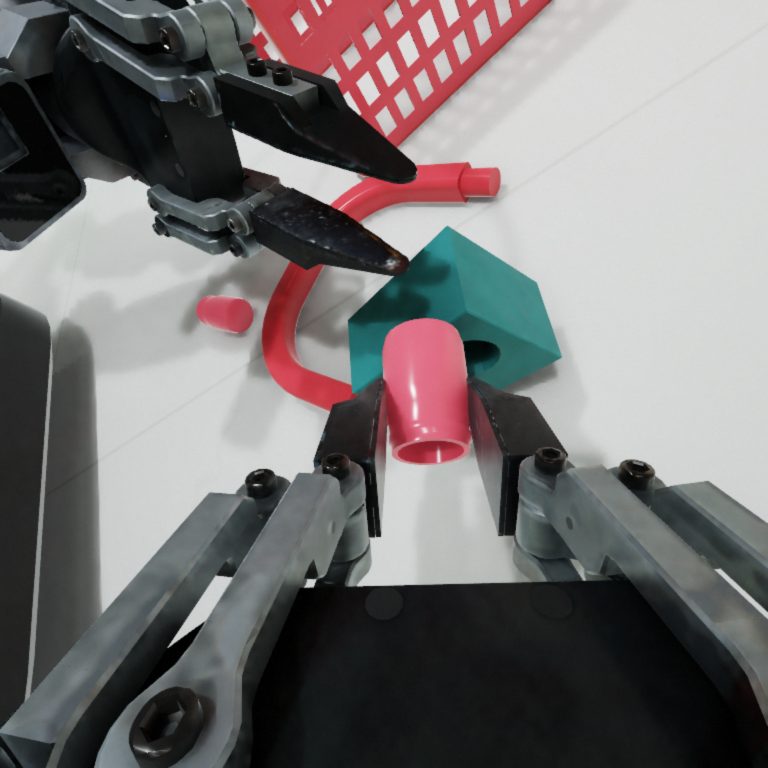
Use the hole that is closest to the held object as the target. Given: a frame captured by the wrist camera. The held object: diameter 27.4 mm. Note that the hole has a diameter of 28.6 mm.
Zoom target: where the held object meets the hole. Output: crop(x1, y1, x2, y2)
crop(230, 170, 570, 510)
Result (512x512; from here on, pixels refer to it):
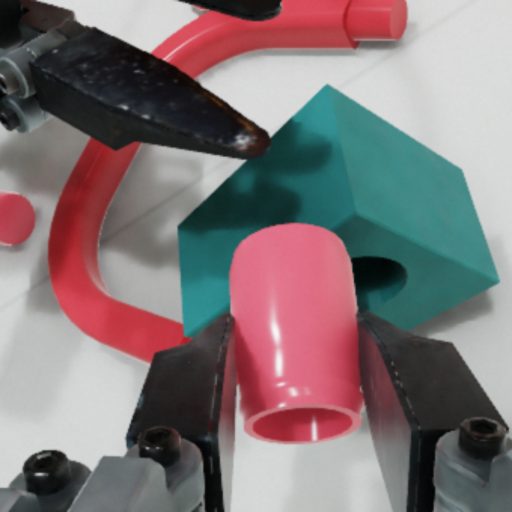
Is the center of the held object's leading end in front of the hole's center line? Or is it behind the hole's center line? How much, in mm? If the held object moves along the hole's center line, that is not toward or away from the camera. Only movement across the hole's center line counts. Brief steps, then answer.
Leading end at [288, 253], hole at [352, 287]
Gap along the axis ≈ 1.7 mm
Pushed straight in, it lands at [287, 247]
Its miss has a component of 51.8 px toward the viewer
Scale that way ≈ 2.12 px/mm
Offset = 51.8 / 2.12 = 24.4 mm
Answer: In front, 24.4 mm
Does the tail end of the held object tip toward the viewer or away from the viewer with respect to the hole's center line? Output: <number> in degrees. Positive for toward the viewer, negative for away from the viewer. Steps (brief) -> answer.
Leading end at [288, 253]
30 mm back along its center line: [297, 370]
If it were straight, that would be at [307, 371]
The difference has a component of 1.5 px toward the viewer
At about 1.89 px/mm, that's 1.5 / 1.89 = 0.8 mm
Its tail end leans asin(0.8 / 30) = 2° that way, so its leading end points away from the viewer
Answer: 2
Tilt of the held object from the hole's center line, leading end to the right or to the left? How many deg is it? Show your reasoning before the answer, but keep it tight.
Leading end at [288, 253]
30 mm back along its center line: [297, 370]
If it were straight, that would be at [307, 371]
The difference has a component of 8.9 px to the left
At about 4.8 px/mm, that's 8.9 / 4.8 = 1.9 mm
Its tail end leans asin(1.9 / 30) = 4° that way, so its leading end points to the right
Answer: Right, 4°
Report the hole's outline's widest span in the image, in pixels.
111 px
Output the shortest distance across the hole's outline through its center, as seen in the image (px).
54 px
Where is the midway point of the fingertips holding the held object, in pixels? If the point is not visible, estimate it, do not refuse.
[293, 322]
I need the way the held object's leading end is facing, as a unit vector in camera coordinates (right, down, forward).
[-0.02, -0.87, 0.48]
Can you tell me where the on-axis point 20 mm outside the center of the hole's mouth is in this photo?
[366, 355]
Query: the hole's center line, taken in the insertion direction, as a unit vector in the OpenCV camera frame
[-0.09, -0.88, 0.47]
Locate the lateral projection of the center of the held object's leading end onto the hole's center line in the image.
[353, 292]
